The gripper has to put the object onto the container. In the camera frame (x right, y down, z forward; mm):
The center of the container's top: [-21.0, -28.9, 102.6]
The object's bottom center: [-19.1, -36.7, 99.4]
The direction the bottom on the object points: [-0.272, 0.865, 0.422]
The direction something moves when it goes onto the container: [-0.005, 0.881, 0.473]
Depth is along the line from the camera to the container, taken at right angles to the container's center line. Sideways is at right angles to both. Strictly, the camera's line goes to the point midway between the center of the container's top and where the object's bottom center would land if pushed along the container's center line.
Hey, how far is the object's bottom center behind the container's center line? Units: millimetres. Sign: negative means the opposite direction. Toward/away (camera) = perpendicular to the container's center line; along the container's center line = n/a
0.5

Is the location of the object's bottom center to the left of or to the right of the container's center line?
right

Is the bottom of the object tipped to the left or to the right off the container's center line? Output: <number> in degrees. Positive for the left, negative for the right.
16
